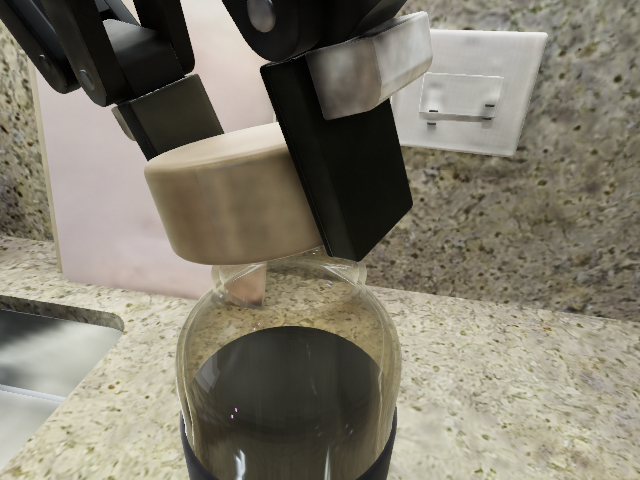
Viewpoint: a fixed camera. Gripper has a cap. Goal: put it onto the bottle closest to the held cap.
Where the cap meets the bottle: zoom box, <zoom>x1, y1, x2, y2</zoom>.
<zoom>30, 10, 380, 360</zoom>
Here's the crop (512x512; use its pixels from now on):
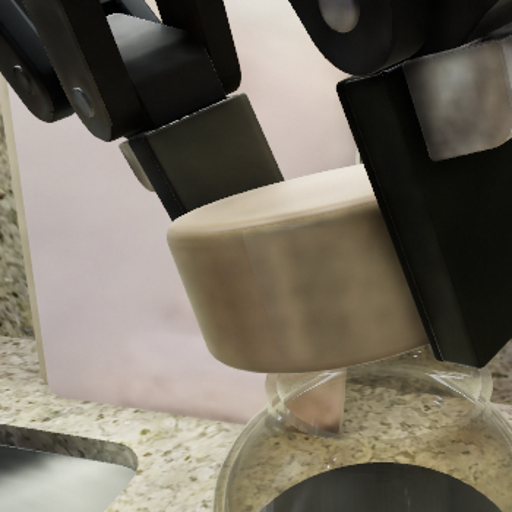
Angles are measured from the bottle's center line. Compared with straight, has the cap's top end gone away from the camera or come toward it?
Away
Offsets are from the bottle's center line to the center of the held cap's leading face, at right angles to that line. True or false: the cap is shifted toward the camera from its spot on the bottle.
True
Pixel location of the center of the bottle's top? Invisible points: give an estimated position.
(380, 374)
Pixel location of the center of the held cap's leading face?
(360, 309)
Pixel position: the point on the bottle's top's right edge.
(492, 372)
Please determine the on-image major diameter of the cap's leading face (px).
304 px
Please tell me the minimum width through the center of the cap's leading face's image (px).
98 px
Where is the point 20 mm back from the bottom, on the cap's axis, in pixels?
(330, 191)
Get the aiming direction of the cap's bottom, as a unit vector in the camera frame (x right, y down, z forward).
[0.19, 0.91, 0.38]
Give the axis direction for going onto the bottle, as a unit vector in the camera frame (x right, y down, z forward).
[-0.04, 0.87, 0.48]
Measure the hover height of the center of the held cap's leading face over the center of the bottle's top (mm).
13.8 mm
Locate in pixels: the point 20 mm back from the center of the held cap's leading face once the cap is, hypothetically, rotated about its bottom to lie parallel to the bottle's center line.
(357, 192)
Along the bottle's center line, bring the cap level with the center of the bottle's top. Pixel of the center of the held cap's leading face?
(361, 378)
